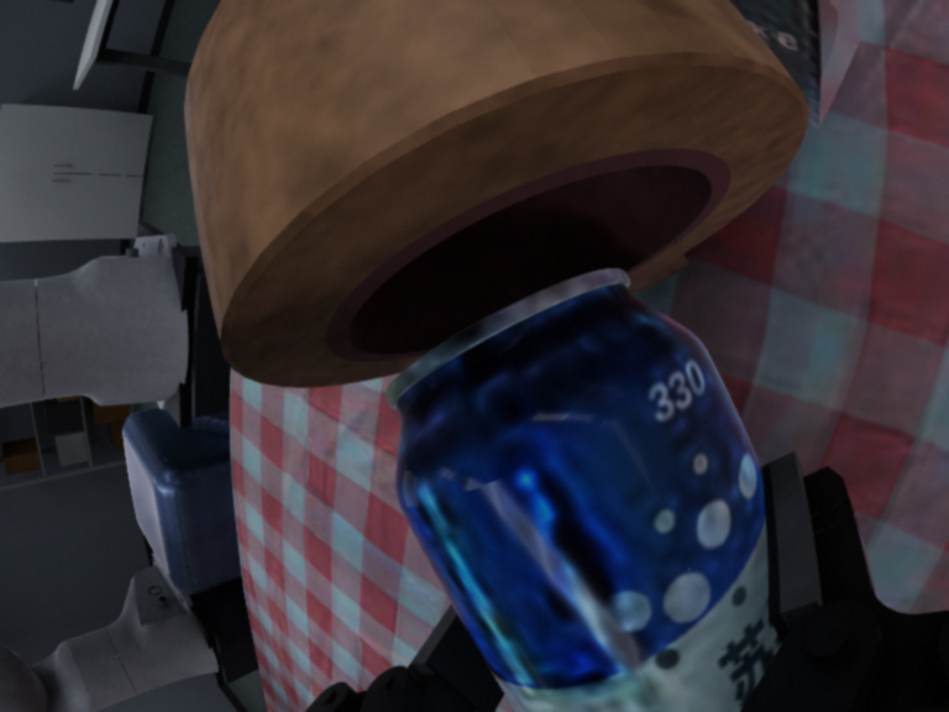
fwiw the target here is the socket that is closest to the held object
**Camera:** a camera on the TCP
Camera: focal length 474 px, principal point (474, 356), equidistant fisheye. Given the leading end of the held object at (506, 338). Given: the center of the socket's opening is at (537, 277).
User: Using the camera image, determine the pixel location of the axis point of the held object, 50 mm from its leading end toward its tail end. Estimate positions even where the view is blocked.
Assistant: (616, 555)
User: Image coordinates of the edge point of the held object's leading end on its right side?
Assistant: (622, 276)
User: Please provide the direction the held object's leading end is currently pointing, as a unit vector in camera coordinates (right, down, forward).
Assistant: [-0.45, -0.88, 0.15]
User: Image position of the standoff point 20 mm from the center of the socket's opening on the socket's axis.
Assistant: (582, 381)
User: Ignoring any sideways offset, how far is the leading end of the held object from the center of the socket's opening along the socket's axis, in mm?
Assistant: 5.9 mm
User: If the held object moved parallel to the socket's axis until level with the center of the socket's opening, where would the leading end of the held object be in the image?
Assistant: (495, 311)
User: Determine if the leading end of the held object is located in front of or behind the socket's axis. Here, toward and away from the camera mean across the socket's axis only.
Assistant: behind
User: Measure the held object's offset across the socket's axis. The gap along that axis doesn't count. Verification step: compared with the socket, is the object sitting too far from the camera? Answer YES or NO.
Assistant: YES
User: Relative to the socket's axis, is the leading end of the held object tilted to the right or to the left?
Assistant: left
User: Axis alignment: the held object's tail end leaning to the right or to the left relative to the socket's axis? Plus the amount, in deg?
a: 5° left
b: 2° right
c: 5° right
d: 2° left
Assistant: c
